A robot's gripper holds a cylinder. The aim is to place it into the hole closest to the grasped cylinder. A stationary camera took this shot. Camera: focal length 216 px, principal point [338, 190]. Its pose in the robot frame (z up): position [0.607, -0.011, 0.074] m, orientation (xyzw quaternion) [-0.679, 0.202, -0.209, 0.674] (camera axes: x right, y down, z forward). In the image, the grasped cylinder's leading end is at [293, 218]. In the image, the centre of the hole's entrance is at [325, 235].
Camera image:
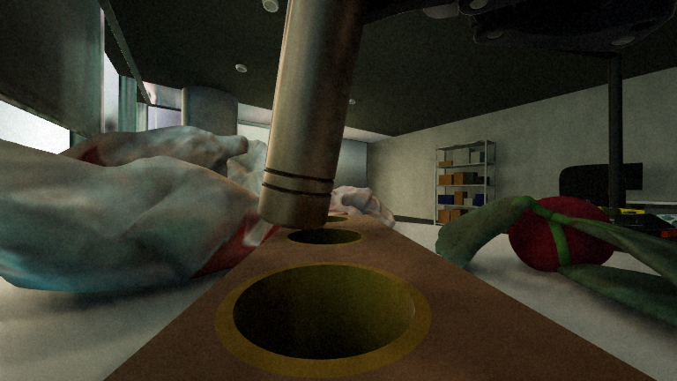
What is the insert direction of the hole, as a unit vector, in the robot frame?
[0.00, 0.00, -1.00]

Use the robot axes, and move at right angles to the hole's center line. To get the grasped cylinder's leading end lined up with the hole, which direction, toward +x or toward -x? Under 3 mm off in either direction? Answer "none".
+x

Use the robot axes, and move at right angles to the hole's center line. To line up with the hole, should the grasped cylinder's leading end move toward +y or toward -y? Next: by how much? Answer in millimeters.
10.0 mm -y

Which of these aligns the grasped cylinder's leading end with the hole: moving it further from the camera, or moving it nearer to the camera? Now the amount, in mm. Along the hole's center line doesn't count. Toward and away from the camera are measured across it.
5.4 mm nearer

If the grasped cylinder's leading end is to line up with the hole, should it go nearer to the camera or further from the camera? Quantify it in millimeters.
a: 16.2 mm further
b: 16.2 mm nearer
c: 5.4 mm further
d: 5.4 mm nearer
d

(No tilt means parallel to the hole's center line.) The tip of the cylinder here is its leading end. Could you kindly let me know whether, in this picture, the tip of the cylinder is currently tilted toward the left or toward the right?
The tip is tilted toward the left.

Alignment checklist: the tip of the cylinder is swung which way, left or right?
left

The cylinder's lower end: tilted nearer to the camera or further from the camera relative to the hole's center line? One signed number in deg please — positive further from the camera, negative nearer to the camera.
8

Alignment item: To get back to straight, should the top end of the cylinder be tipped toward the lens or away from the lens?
The top end should be tipped 8° away from the lens.

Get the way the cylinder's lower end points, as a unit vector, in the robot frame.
[-0.08, 0.20, -0.98]
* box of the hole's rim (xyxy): [287, 228, 361, 244]
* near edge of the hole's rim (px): [328, 244]
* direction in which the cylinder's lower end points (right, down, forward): [-0.19, 0.97, 0.12]
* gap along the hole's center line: 5.4 mm
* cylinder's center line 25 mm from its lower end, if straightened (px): [293, 152]
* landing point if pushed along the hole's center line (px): [292, 232]
